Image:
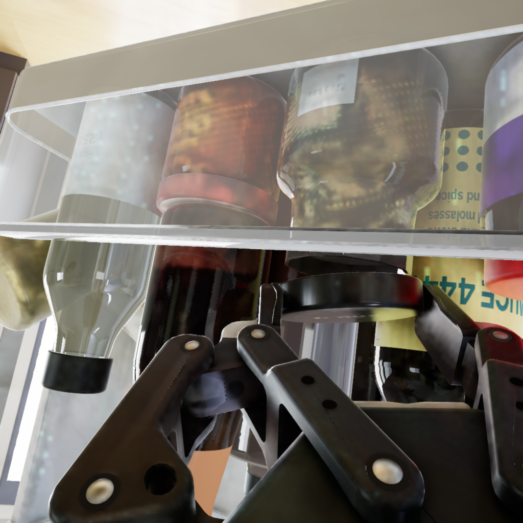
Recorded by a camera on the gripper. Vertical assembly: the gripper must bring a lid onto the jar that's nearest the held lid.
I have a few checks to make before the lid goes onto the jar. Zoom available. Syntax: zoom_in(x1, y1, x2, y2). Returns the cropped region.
zoom_in(200, 170, 450, 420)
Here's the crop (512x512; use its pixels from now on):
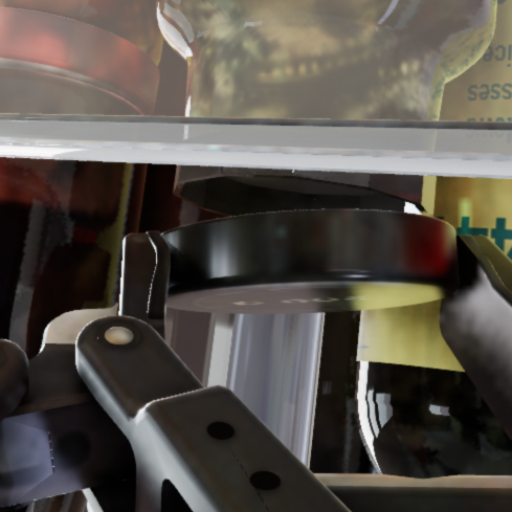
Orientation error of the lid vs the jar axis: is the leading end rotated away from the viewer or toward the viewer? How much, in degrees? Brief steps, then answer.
If it were straight, the lid would be seen about 81° from end-on
It's seen about 80° from end-on
Its tail end leans 81 - 80 = 1° toward the viewer, so its leading end points away from the viewer
Answer: away, 1°
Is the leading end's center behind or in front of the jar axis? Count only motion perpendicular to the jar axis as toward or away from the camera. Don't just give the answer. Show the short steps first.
Leading end at [297, 240], jar at [297, 207]
Gap along the axis ≈ 7.4 mm
Pushed straight on, it lands at [301, 203]
Its miss has a component of 4.2 px toward the viewer
Scale that way ≈ 0.98 px/mm
Offset = 4.2 / 0.98 = 4.3 mm
Answer: in front
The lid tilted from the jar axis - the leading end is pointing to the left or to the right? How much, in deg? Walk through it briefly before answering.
Leading end at [297, 240]
10 mm back along its center line: [300, 290]
If it were straight, that would be at [291, 289]
The difference has a component of 9.1 px to the right
At about 5.21 px/mm, that's 9.1 / 5.21 = 1.7 mm
Its tail end leans asin(1.7 / 10) = 10° that way, so its leading end points to the left
Answer: left, 10°
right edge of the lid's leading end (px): [452, 233]
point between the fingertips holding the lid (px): [295, 273]
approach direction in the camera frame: [0.16, -0.97, 0.19]
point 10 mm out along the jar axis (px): [291, 255]
